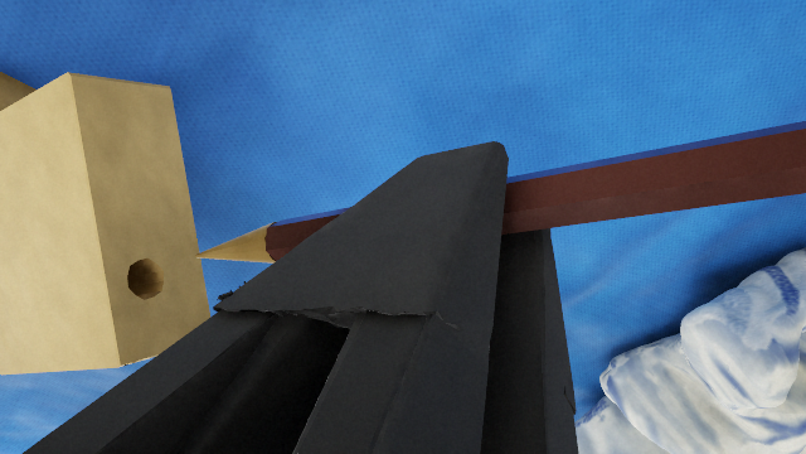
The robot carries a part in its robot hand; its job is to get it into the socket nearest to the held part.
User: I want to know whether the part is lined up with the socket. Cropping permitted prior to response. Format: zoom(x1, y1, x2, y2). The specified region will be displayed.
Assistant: zoom(10, 164, 300, 454)
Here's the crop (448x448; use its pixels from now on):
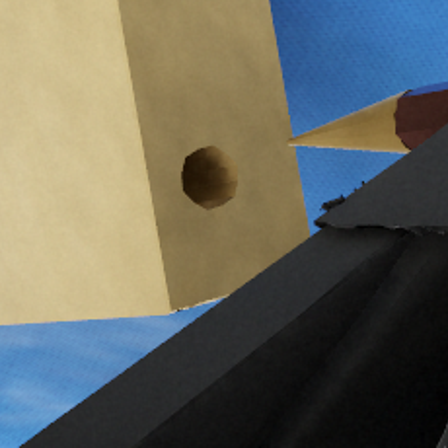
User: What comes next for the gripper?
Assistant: Move the part 2.2 mm toward the bottom of the picture and 1.4 mm to the far side. Then slide it straight in.
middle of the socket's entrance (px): [210, 177]
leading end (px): [288, 142]
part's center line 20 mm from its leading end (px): [418, 121]
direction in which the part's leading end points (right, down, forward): [-0.84, 0.13, 0.52]
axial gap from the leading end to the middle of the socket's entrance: 17.9 mm
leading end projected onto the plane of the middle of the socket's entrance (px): [196, 162]
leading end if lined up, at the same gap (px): [302, 159]
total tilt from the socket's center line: 2 degrees
